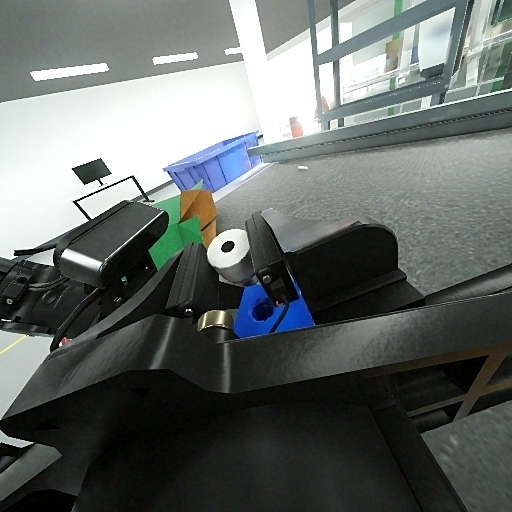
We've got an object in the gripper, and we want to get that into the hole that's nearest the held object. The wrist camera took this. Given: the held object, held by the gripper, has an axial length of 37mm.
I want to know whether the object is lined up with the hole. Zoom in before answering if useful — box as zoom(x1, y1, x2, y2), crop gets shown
zoom(170, 190, 340, 360)
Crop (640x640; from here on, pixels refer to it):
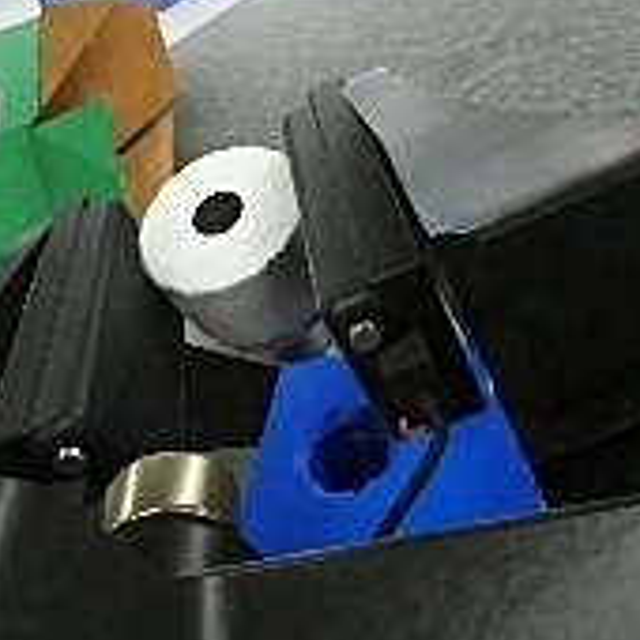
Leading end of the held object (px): x=305, y=335
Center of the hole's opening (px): x=344, y=449
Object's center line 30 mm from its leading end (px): x=237, y=240
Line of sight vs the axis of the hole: 41.6°
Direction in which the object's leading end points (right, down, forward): [0.32, 0.56, 0.77]
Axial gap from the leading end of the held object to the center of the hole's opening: 33.1 mm
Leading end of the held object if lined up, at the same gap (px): x=292, y=334
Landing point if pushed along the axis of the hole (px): x=356, y=450
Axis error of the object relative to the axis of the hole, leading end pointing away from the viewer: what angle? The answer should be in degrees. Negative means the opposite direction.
+15.9
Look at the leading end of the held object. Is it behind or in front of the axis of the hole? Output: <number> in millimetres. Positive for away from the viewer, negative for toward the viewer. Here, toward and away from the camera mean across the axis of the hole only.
-1.6
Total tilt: 17.3°
